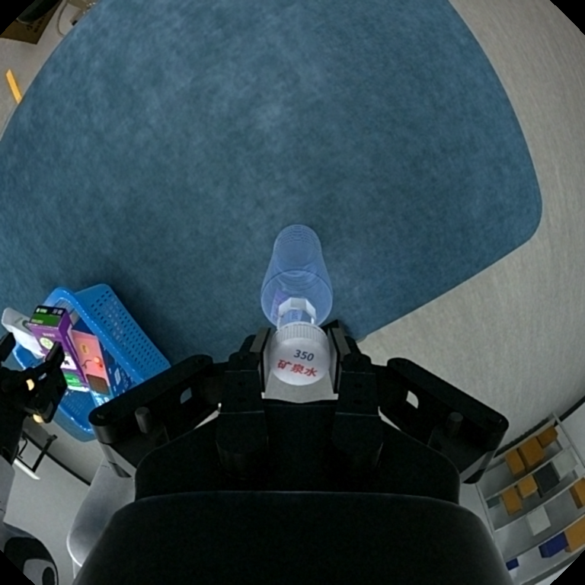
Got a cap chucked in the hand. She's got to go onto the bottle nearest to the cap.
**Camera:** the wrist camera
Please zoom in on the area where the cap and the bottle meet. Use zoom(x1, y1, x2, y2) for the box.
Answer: zoom(250, 270, 360, 380)
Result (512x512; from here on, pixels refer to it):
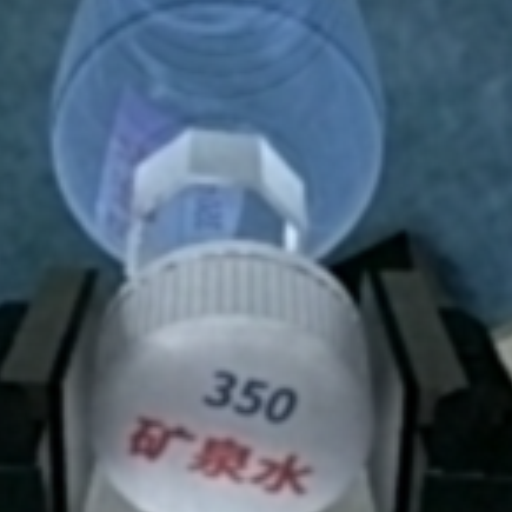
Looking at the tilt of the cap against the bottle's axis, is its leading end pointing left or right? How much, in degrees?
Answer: 0°
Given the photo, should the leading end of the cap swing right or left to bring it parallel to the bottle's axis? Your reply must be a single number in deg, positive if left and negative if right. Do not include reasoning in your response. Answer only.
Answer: 0
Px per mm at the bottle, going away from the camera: 5.6
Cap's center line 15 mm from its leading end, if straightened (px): x=232, y=434
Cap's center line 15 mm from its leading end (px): x=231, y=429
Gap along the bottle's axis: 30 mm
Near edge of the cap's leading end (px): x=233, y=238
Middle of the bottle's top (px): x=215, y=252
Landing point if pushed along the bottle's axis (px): x=232, y=222
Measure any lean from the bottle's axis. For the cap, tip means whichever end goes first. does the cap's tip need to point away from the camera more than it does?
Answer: no
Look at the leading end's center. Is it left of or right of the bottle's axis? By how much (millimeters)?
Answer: Right, 2 mm
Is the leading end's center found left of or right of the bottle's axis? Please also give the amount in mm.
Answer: Right, 2 mm
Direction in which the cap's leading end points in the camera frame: [0.03, -0.42, 0.91]
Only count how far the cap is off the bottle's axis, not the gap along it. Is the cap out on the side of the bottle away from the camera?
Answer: No
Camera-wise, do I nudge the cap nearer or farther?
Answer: farther
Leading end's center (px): x=232, y=352
